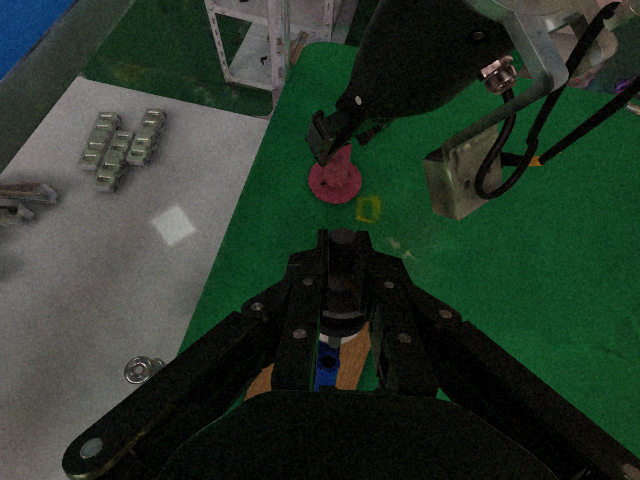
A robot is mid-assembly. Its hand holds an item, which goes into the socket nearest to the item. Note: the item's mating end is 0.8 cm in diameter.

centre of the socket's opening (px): (328, 361)
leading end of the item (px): (334, 343)
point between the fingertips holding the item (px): (341, 246)
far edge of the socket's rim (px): (329, 355)
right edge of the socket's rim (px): (334, 362)
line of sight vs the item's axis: 39.2°
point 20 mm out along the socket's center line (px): (332, 344)
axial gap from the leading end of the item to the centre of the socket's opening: 3.31 cm
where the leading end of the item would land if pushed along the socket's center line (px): (327, 372)

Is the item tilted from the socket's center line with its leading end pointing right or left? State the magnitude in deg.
right, 5.6°

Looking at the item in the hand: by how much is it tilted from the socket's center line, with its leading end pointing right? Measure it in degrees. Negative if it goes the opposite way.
+5.6

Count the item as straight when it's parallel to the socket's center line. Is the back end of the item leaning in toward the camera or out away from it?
away

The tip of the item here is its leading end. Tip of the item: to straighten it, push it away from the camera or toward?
Away

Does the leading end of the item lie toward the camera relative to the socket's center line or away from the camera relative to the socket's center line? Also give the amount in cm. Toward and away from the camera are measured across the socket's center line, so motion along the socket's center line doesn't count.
toward, 0.83 cm

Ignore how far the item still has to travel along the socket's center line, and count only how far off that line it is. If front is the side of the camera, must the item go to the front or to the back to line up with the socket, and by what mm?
To the back, 8.3 mm.
